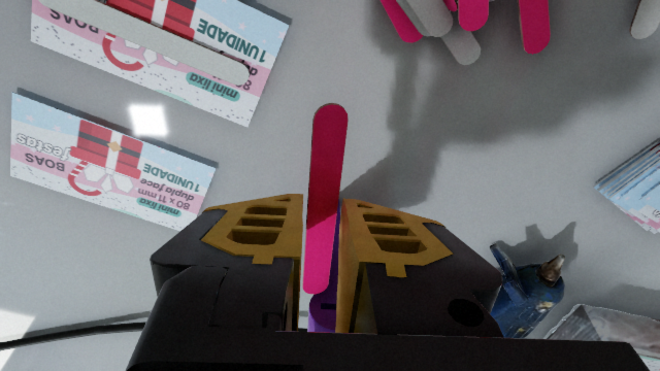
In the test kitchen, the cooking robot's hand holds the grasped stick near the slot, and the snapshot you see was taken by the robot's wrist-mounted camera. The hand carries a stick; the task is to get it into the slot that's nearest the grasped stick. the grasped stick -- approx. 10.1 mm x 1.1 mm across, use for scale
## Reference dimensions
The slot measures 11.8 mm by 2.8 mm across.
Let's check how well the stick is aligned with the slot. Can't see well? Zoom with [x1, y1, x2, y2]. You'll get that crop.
[250, 210, 360, 320]
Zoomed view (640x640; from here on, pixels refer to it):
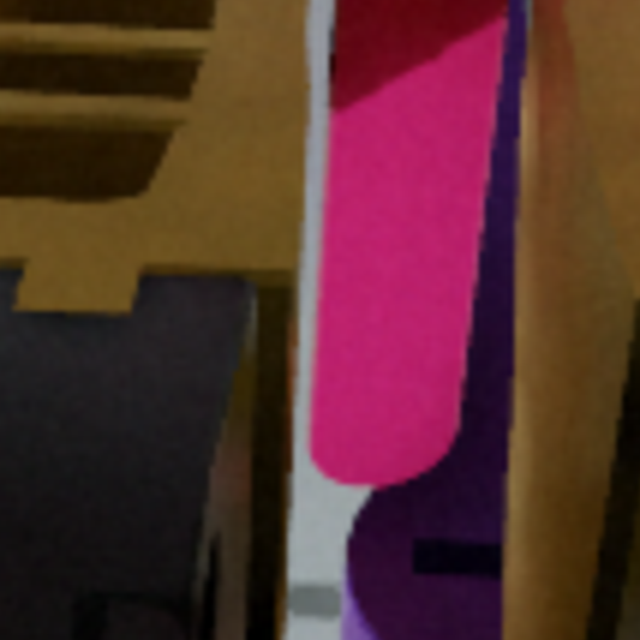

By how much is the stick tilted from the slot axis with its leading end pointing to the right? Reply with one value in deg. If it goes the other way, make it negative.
-1

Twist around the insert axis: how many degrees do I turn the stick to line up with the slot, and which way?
12°, clockwise

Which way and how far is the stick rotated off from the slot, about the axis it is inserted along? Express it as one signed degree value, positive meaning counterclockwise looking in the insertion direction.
+12°

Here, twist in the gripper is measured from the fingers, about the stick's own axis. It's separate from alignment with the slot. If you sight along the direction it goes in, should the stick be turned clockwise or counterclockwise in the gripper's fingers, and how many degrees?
Clockwise, 12 degrees

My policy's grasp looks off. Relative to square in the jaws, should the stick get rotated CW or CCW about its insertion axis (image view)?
CW

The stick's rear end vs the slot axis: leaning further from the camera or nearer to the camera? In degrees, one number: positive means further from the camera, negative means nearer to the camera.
2

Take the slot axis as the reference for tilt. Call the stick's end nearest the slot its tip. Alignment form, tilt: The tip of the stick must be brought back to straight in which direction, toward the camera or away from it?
The tip must be brought back 2° away from the camera.

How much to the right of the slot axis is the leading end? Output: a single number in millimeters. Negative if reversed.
-8.9

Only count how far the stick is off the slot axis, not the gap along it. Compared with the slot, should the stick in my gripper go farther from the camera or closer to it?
It should go closer to the camera.

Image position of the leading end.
(377, 480)

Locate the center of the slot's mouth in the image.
(500, 560)

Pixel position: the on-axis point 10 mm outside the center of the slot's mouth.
(512, 467)

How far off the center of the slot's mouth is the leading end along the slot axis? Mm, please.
2.7 mm

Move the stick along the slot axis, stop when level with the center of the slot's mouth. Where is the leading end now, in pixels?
(375, 506)
